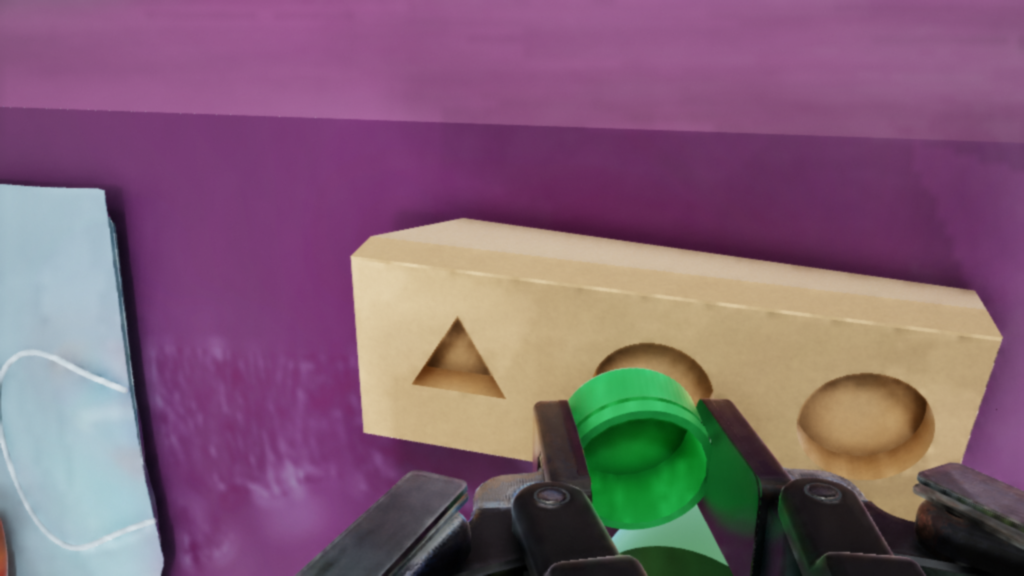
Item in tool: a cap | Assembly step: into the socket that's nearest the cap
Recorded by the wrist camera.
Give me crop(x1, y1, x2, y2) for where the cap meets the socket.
crop(450, 130, 850, 530)
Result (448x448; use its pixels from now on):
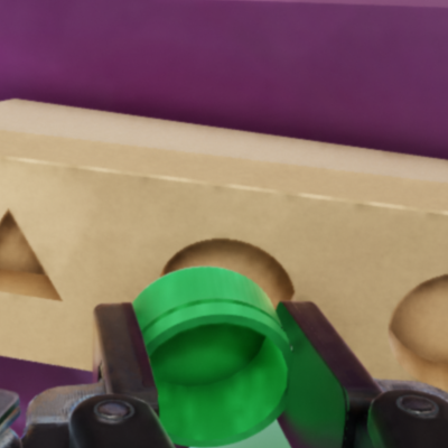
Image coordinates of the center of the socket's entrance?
[225, 298]
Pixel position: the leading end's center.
[196, 325]
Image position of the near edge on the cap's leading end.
[207, 262]
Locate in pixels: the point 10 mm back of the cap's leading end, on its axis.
[206, 360]
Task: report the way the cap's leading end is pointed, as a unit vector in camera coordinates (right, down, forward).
[-0.05, -0.47, 0.88]
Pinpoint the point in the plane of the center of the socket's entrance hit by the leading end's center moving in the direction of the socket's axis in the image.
[214, 239]
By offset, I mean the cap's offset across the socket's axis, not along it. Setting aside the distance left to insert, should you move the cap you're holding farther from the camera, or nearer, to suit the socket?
Farther
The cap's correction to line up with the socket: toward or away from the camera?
Away
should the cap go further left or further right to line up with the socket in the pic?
further right
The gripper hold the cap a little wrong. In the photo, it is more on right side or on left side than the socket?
Left side
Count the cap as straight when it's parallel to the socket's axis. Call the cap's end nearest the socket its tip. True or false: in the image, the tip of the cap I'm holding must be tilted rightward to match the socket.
True
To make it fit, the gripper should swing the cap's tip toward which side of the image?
Right
